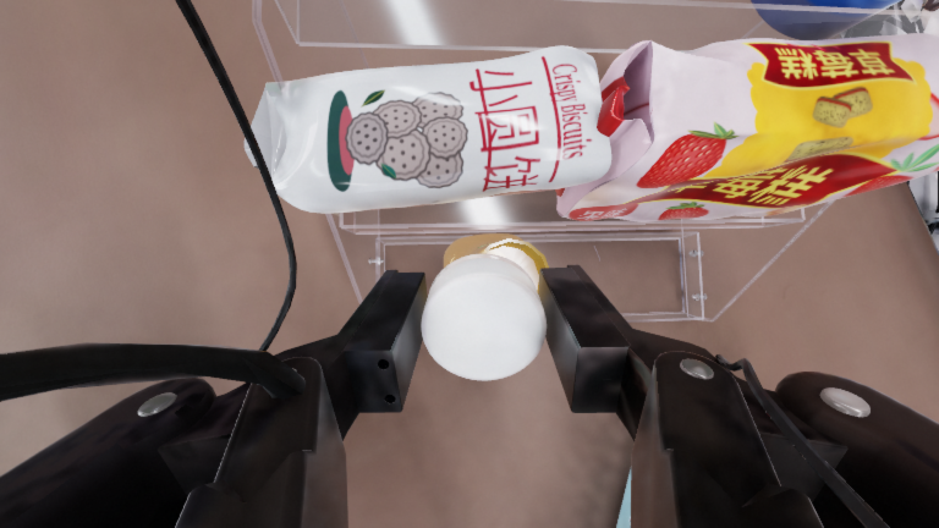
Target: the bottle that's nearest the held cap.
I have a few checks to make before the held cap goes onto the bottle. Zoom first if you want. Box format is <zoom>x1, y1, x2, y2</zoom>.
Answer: <zoom>360, 190, 580, 410</zoom>
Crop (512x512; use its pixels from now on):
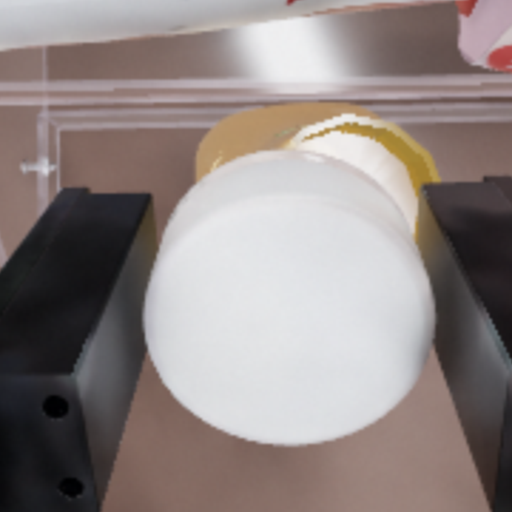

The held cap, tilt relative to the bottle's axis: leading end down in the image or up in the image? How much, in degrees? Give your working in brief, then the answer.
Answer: Leading end at [287, 269]
10 mm back along its center line: [287, 304]
If it were straight, that would be at [294, 274]
The difference has a component of 29.9 px down in the image
At about 7.28 px/mm, that's 29.9 / 7.28 = 4.1 mm
Its back end leans asin(4.1 / 10) = 24° that way, so its leading end points up in the image
Answer: 24° up

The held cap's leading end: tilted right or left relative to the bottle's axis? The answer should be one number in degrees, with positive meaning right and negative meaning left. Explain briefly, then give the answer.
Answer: Leading end at [287, 269]
10 mm back along its center line: [287, 304]
If it were straight, that would be at [294, 274]
The difference has a component of 6.3 px left
At about 7.18 px/mm, that's 6.3 / 7.18 = 0.9 mm
Its back end leans asin(0.9 / 10) = 5° that way, so its leading end points right
Answer: 5

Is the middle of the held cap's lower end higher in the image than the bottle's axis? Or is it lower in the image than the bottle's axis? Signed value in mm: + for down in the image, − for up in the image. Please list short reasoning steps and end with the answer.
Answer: Leading end at [287, 269], bottle at [354, 208]
Gap along the axis ≈ 13.3 mm
Pushed straight on, it lands at [278, 263]
Its miss has a component of 55.5 px down in the image
Scale that way ≈ 5.78 px/mm
Offset = 55.5 / 5.78 = 9.6 mm
Answer: 9.6
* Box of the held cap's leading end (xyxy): [160, 148, 415, 375]
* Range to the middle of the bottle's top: 11.9 cm
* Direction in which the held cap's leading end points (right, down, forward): [0.03, -0.35, 0.94]
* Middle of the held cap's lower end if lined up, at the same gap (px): [372, 206]
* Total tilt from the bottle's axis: 25°
